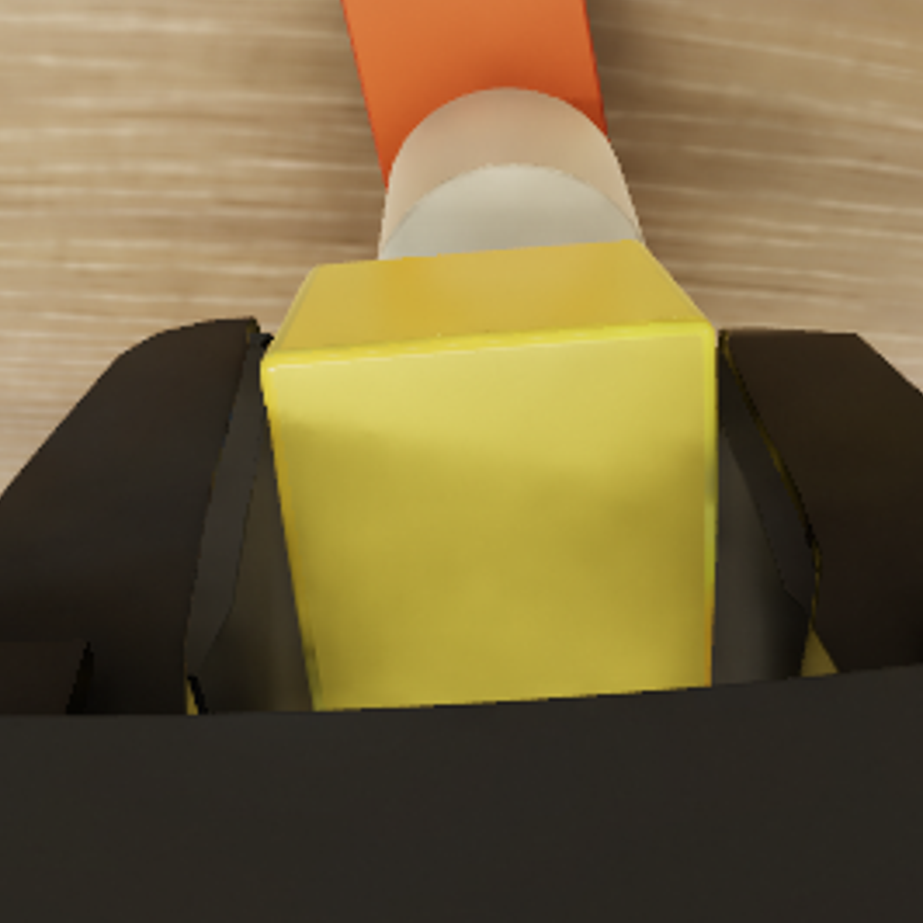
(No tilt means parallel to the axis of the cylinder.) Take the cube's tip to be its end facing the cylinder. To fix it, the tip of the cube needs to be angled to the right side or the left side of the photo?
It needs to be angled to the right side.
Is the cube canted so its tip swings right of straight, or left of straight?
Left
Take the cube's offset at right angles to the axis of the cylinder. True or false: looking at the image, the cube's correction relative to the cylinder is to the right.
True
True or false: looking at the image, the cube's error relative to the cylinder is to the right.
False
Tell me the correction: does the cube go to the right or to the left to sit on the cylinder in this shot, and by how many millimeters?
To the right, 3 millimeters
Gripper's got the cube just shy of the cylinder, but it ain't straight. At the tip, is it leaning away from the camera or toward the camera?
Away
